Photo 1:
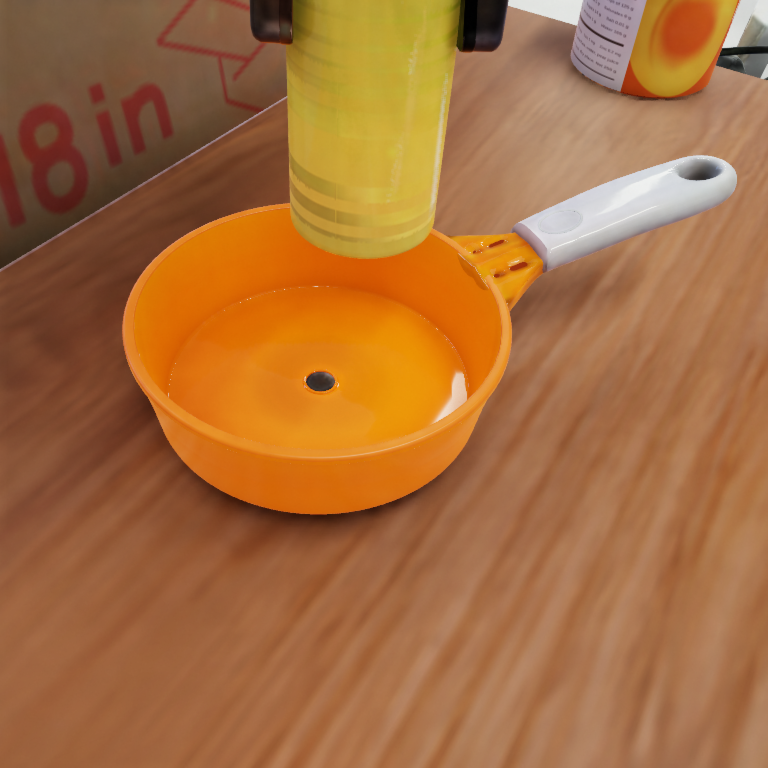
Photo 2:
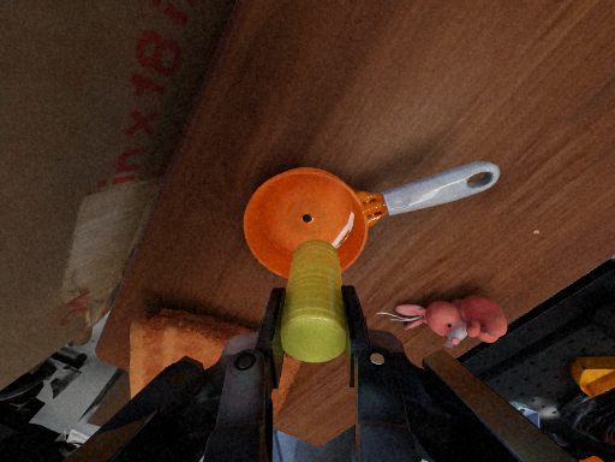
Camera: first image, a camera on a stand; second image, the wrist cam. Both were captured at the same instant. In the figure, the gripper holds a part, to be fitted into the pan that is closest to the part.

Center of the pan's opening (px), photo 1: (321, 308)
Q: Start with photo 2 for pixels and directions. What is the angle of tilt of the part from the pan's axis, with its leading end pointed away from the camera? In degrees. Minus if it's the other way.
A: -1
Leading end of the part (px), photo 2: (315, 259)
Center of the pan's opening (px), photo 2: (305, 232)
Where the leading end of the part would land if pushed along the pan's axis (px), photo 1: (356, 320)
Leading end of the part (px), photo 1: (362, 216)
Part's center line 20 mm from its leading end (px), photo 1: (367, 126)
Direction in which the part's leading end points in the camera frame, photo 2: [0.05, -0.47, 0.88]
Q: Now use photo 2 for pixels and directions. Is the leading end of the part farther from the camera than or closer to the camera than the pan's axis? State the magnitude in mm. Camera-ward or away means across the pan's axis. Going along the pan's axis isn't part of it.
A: 3 mm farther
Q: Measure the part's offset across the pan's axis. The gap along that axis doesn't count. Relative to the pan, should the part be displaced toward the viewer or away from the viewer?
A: Toward the viewer
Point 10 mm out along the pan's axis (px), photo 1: (321, 274)
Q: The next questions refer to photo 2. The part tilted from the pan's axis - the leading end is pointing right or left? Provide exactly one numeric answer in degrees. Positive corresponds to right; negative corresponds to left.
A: 0
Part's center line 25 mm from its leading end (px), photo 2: (314, 285)
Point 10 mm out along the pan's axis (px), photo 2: (304, 239)
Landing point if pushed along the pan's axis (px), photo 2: (316, 237)
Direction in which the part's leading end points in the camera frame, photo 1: [-0.06, 0.69, 0.72]
